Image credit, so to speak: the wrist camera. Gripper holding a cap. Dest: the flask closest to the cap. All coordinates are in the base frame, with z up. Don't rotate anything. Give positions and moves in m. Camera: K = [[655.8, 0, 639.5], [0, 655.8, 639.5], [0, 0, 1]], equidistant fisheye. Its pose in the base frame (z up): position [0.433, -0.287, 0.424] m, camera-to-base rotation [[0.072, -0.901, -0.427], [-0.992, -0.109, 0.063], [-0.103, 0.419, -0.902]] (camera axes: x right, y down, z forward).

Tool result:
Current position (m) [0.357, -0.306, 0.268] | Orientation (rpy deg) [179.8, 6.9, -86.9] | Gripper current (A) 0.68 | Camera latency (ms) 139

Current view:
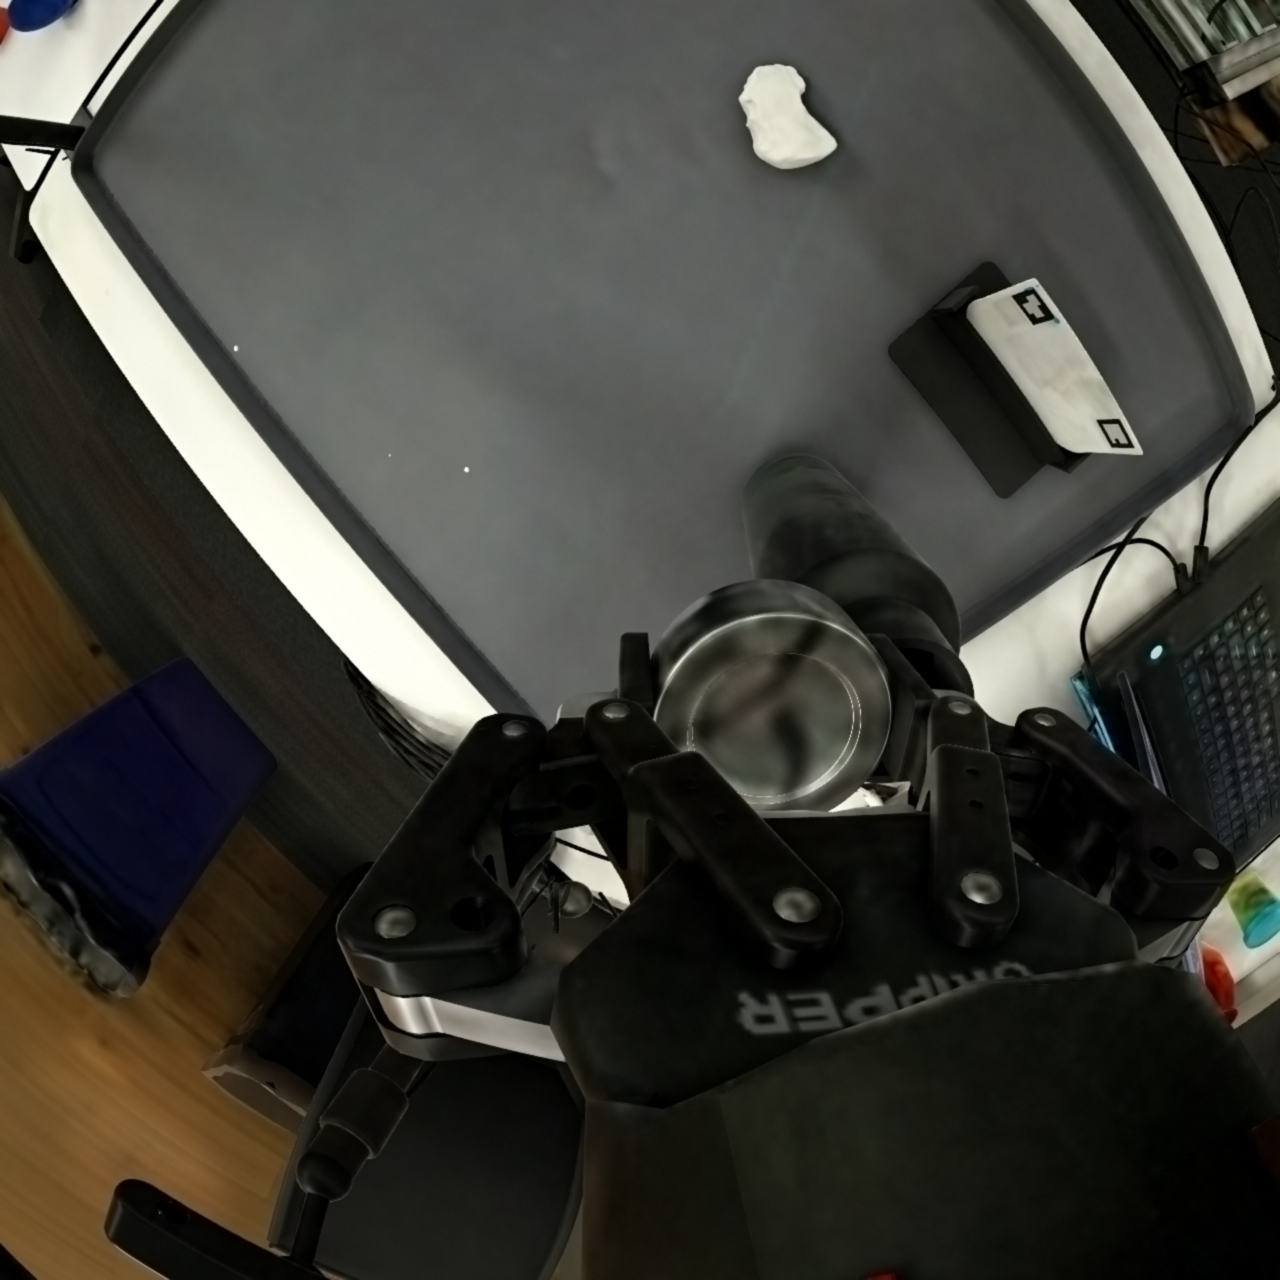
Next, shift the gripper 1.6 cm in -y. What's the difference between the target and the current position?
[0.000, -0.016, 0.000]
